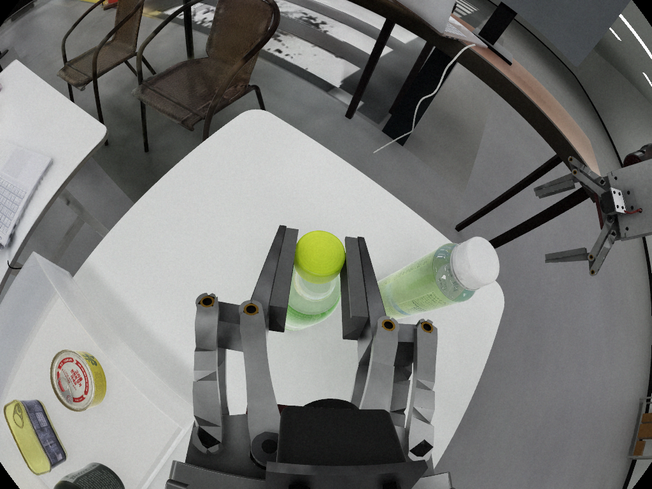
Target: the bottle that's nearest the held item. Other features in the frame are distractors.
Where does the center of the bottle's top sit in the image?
(319, 275)
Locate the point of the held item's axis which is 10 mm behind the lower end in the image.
(320, 253)
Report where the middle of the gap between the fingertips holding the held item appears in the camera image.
(319, 245)
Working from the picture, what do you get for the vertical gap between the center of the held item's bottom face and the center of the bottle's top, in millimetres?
21.1 mm
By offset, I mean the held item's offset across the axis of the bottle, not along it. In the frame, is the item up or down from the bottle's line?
It's up from the line in the frame.
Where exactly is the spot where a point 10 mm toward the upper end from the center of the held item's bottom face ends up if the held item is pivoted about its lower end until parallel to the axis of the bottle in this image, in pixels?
(321, 255)
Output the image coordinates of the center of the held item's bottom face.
(318, 260)
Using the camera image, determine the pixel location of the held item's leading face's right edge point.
(342, 261)
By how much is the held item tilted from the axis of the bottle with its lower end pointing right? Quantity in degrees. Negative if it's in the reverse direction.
+6
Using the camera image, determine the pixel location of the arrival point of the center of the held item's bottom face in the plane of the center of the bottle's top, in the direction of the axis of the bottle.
(311, 269)
